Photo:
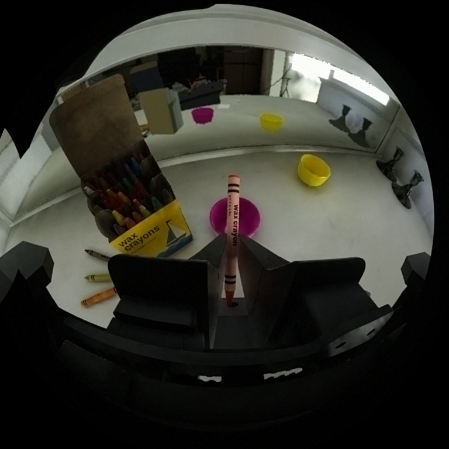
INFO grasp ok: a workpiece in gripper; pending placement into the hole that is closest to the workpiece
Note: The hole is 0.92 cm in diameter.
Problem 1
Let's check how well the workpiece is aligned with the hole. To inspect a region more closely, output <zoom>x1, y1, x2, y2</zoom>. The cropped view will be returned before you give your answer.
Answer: <zoom>180, 250, 280, 350</zoom>
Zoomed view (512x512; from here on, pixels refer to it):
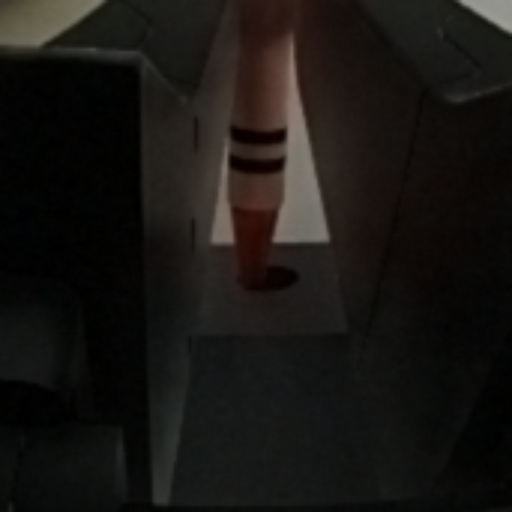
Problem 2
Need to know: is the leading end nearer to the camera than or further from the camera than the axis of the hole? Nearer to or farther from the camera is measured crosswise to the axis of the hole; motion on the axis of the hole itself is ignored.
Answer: Nearer
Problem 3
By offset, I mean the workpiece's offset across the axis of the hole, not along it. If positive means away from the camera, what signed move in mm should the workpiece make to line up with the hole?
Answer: +4.8 mm
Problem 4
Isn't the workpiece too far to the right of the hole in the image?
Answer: No
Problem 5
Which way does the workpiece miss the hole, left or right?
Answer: left
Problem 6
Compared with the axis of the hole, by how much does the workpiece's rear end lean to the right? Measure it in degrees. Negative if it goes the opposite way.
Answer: +5
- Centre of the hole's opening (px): [267, 278]
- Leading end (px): [251, 285]
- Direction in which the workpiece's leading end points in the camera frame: [-0.04, 1.00, -0.03]
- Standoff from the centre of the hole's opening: 1.3 mm
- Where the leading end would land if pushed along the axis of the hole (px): [251, 293]
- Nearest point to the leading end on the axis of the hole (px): [267, 270]
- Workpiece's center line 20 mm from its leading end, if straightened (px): [243, 153]
